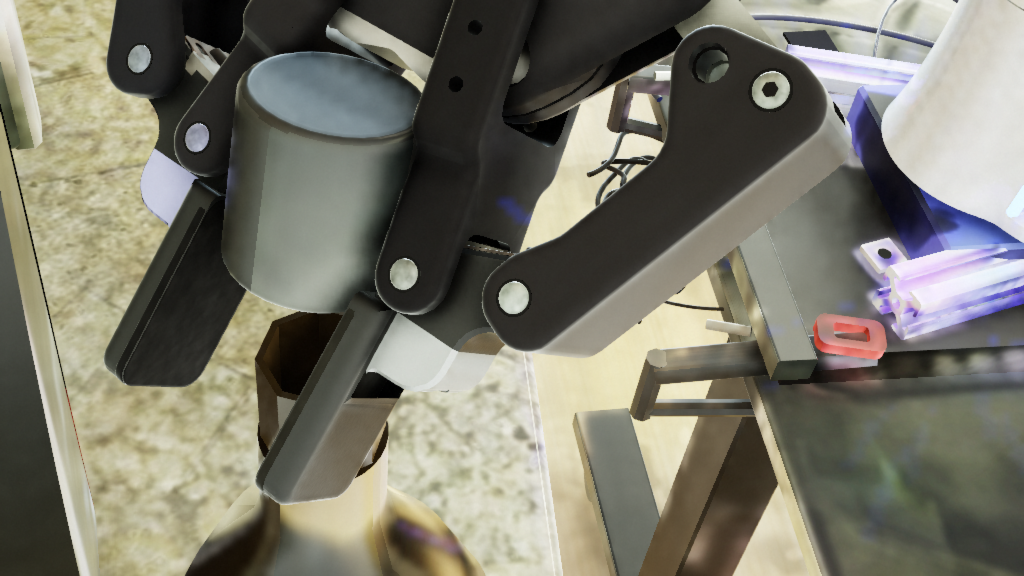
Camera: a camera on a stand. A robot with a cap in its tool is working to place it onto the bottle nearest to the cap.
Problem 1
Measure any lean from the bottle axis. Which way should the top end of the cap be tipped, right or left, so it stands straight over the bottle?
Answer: It should be tipped left.
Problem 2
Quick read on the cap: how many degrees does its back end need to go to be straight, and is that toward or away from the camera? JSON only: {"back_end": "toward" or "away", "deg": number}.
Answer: {"back_end": "toward", "deg": 12}
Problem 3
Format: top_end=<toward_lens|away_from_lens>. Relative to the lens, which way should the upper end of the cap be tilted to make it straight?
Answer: top_end=toward_lens
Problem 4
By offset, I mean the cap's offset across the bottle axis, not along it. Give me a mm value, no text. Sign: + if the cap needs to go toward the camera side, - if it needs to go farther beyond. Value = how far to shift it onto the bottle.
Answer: -3
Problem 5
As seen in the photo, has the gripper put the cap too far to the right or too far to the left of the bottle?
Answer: It has put it too far to the left.
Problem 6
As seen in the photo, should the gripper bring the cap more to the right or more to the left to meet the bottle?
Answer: It should bring it more to the right.
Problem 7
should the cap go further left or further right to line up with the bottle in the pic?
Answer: further right
